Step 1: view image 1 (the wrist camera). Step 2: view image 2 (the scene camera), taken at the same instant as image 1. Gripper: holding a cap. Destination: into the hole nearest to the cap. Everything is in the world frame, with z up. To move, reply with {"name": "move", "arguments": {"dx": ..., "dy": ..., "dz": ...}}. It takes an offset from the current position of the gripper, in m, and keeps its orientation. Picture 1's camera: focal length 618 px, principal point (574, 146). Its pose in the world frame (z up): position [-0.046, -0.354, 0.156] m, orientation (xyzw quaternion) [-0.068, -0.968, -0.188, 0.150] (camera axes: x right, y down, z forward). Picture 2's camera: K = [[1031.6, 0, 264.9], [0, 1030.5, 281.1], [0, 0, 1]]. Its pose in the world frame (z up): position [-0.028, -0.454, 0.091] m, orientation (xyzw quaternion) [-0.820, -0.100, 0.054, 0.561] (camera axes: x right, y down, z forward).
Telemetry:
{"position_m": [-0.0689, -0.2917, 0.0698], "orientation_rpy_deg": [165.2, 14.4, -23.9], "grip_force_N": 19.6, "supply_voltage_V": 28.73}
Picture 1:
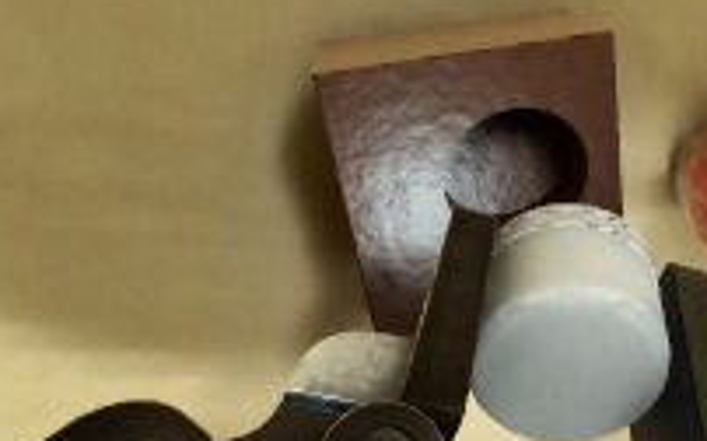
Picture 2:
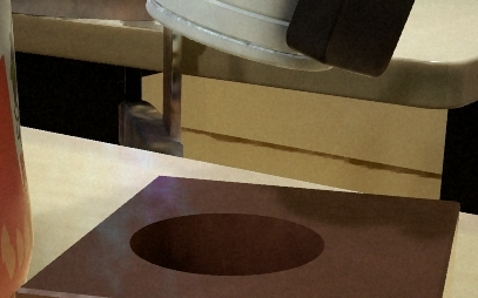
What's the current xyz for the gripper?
[-0.0689, -0.2917, 0.0698]
